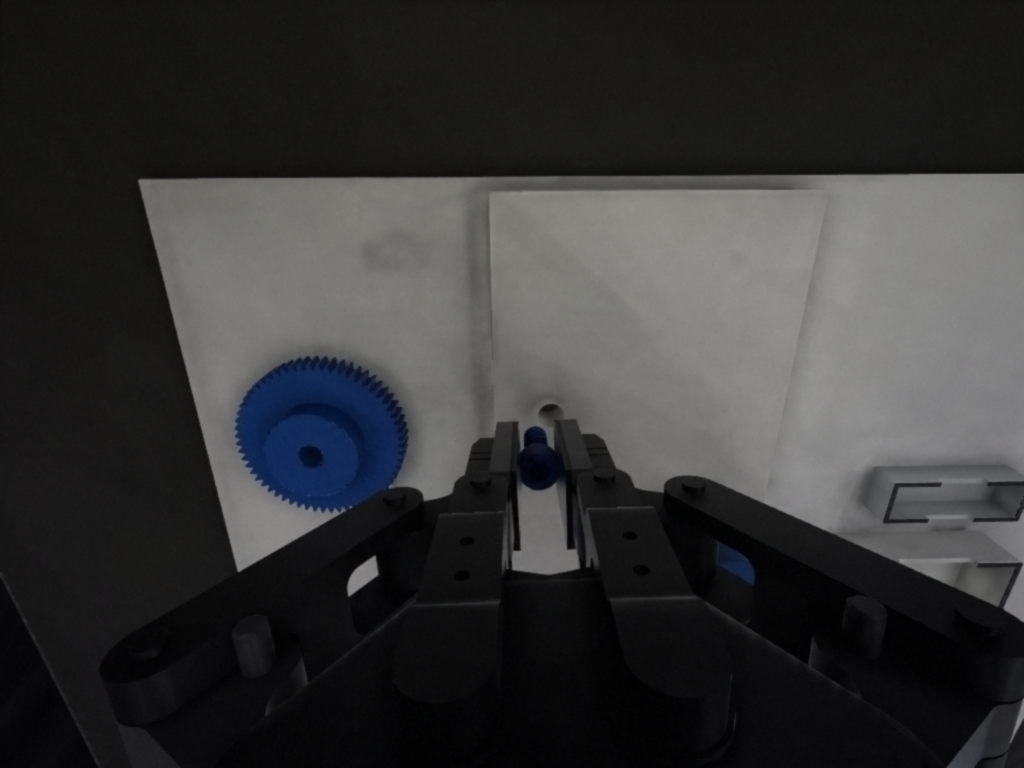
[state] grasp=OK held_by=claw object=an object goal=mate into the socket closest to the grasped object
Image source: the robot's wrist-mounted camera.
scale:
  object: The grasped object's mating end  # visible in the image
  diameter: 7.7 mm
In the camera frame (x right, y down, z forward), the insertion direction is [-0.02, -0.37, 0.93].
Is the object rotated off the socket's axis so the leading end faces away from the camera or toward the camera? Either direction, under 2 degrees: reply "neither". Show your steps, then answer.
If it were straight, the object would be seen about 28° from end-on
It's seen about 23° from end-on
Its back end leans 28 - 23 = 5° toward the camera, so its leading end points away from the camera
So: Away
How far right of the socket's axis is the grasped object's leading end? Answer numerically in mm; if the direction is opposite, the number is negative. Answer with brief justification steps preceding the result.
Leading end at [534, 436], socket at [550, 416]
Gap along the axis ≈ 10.0 mm
Pushed straight in, it lands at [533, 423]
Its miss has a component of 18.5 px left
Scale that way ≈ 2.81 px/mm
Offset = 18.5 / 2.81 = 6.6 mm
So: -6.6
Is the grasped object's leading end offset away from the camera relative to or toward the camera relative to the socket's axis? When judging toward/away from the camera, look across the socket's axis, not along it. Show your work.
Leading end at [534, 436], socket at [550, 416]
Gap along the axis ≈ 10.0 mm
Pushed straight in, it lands at [533, 423]
Its miss has a component of 4.7 px away from the camera
Scale that way ≈ 2.52 px/mm
Offset = 4.7 / 2.52 = 1.9 mm
So: Away
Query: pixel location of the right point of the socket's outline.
[563, 414]
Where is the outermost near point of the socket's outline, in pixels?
[549, 404]
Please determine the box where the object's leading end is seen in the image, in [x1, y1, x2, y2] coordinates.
[523, 425, 546, 447]
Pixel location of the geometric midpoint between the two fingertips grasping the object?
[538, 459]
